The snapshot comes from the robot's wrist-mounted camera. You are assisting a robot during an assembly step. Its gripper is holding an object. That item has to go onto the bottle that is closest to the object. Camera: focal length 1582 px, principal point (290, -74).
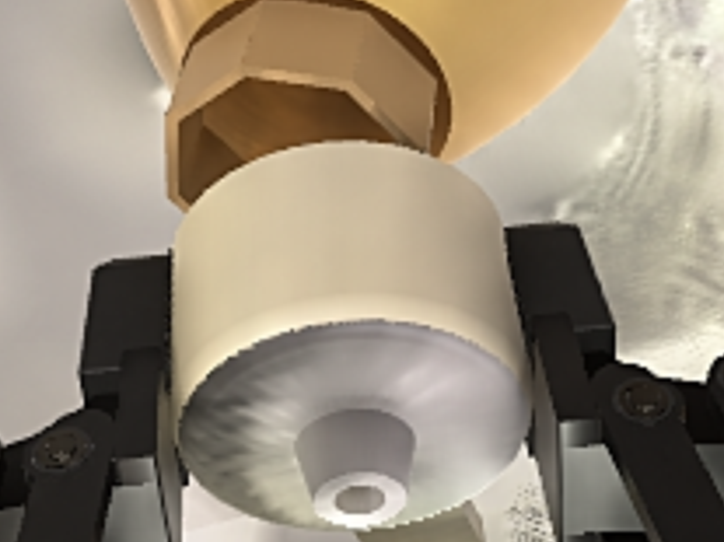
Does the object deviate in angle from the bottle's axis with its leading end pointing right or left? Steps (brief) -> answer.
Leading end at (338, 252)
30 mm back along its center line: (357, 491)
If it were straight, that would be at (290, 472)
The difference has a component of 71.0 px right
At about 10.53 px/mm, that's 71.0 / 10.53 = 6.7 mm
Its back end leans asin(6.7 / 30) = 13° that way, so its leading end points left
Final answer: Left
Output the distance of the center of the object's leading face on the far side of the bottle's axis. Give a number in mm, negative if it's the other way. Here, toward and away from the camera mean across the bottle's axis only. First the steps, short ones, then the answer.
Leading end at (338, 252), bottle at (292, 175)
Gap along the axis ≈ 5.8 mm
Pushed straight on, it lands at (346, 216)
Its miss has a component of 26.2 px away from the camera
Scale that way ≈ 6.54 px/mm
Offset = 26.2 / 6.54 = 4.0 mm
Final answer: 4.0
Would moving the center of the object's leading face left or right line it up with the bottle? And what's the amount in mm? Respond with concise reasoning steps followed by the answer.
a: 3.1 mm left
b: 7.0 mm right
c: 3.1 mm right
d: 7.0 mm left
Leading end at (338, 252), bottle at (292, 175)
Gap along the axis ≈ 5.8 mm
Pushed straight on, it lands at (346, 216)
Its miss has a component of 62.3 px right
Scale that way ≈ 8.84 px/mm
Offset = 62.3 / 8.84 = 7.0 mm
Final answer: d
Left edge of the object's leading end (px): (172, 238)
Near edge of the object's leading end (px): (371, 132)
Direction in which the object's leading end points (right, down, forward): [-0.04, -0.60, 0.80]
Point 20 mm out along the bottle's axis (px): (257, 304)
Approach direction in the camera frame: [0.18, -0.53, 0.83]
